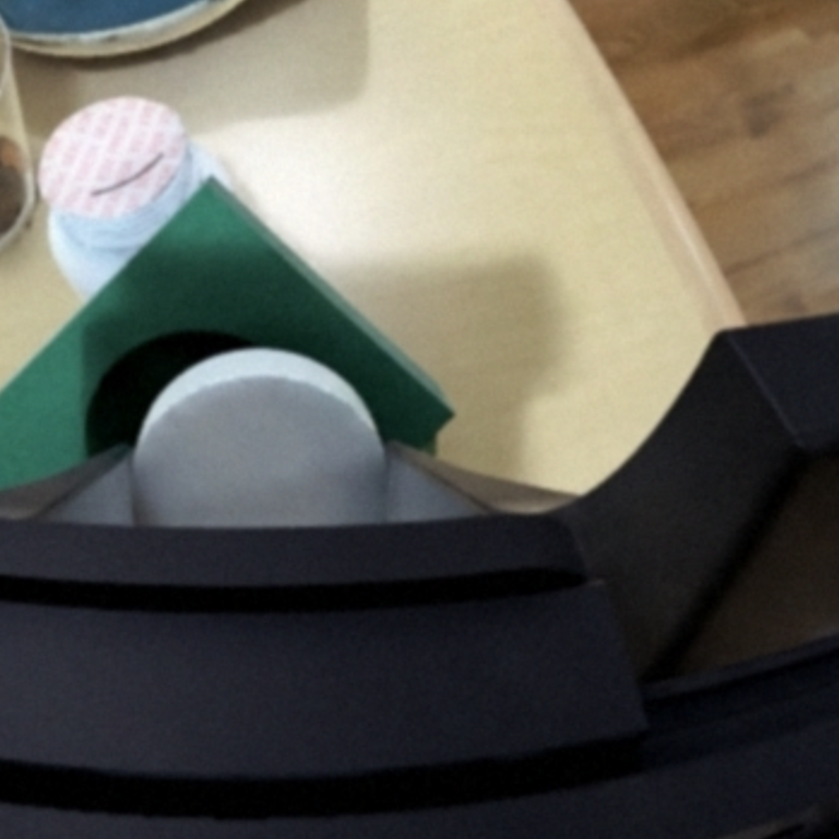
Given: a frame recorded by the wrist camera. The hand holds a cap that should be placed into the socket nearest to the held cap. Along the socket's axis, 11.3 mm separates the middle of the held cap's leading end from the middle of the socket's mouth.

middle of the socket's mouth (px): (200, 440)
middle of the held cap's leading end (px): (258, 462)
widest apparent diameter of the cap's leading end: 240 px
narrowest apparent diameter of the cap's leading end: 216 px
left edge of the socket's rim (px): (84, 426)
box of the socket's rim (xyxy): [85, 330, 318, 541]
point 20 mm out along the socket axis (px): (192, 483)
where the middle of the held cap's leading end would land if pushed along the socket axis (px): (258, 439)
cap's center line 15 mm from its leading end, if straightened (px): (258, 497)
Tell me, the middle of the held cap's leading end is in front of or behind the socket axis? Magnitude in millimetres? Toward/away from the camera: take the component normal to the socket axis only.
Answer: in front, 1 mm
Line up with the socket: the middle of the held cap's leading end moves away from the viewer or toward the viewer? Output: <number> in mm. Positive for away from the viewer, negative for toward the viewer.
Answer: +1
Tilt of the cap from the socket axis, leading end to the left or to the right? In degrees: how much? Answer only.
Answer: left, 1 degree
